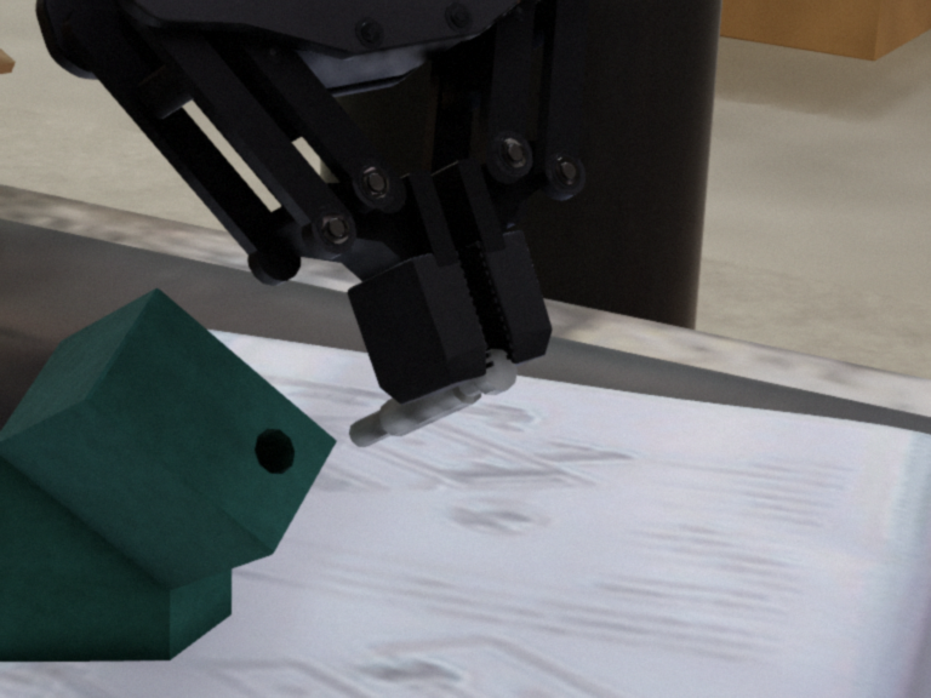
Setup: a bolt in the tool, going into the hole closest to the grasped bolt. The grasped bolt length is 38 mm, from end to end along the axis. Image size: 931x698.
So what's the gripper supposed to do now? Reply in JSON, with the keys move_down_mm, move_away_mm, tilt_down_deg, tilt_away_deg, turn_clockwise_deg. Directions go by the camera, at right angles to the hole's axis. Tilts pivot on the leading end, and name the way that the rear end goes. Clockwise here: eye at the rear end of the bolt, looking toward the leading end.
{"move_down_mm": -2.7, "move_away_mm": -4.3, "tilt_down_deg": 2, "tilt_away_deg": 1, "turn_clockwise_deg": 0}
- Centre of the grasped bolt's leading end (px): (360, 434)
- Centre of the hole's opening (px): (275, 451)
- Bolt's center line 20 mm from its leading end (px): (431, 401)
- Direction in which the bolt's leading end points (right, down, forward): [-0.57, 0.28, 0.78]
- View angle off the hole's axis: 35°
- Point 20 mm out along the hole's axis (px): (343, 423)
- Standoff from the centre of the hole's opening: 17.4 mm
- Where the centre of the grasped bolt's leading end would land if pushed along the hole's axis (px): (301, 458)
